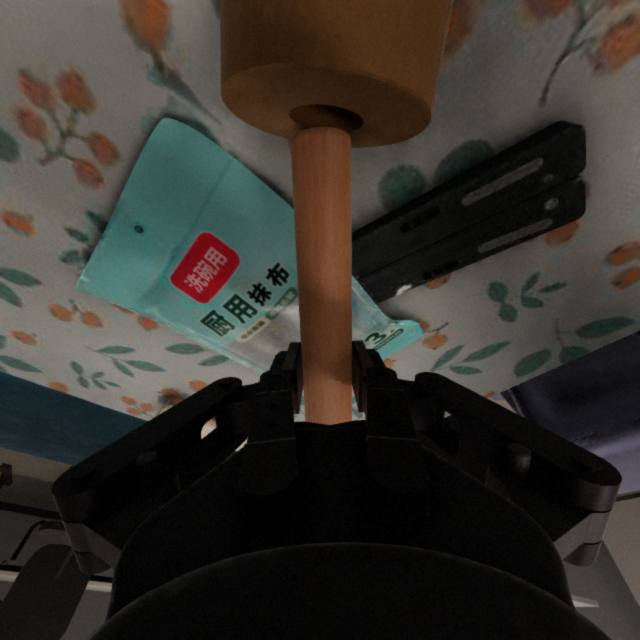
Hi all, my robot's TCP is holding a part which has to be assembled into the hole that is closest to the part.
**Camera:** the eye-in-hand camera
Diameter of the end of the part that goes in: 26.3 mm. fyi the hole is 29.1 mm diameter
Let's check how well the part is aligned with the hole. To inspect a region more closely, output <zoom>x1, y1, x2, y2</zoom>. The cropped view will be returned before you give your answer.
<zoom>210, 30, 480, 300</zoom>
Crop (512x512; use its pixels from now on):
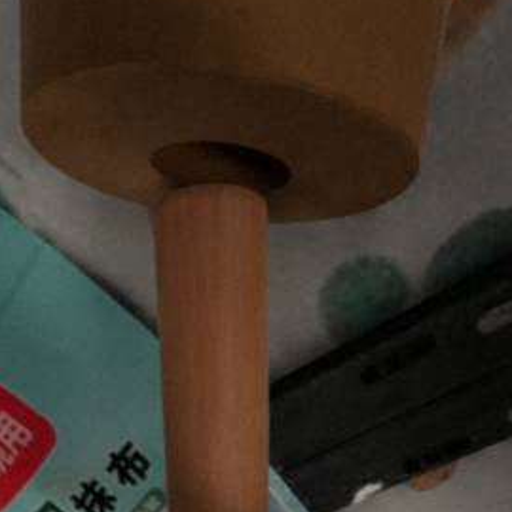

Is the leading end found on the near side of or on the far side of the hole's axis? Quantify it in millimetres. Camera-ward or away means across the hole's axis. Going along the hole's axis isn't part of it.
Far side, 10.0 mm

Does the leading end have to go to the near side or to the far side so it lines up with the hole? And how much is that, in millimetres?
Near side, 10.0 mm

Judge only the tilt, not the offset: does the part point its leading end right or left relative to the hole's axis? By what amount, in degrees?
Left, 8 deg

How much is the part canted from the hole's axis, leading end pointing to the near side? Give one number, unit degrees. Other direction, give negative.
-1

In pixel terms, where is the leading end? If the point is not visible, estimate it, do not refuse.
(209, 199)

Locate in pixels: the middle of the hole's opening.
(220, 170)

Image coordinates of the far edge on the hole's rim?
(218, 192)

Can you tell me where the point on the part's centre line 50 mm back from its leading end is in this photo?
(216, 426)

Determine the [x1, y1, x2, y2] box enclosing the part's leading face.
[154, 180, 265, 216]

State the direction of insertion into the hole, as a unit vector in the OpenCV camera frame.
[0.10, -0.94, -0.31]

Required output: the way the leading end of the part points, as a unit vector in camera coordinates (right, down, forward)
[-0.03, -0.95, -0.30]

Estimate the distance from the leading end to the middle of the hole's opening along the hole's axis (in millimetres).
2.9 mm

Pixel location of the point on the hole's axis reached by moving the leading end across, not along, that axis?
(219, 186)

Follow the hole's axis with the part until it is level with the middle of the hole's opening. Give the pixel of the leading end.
(210, 185)
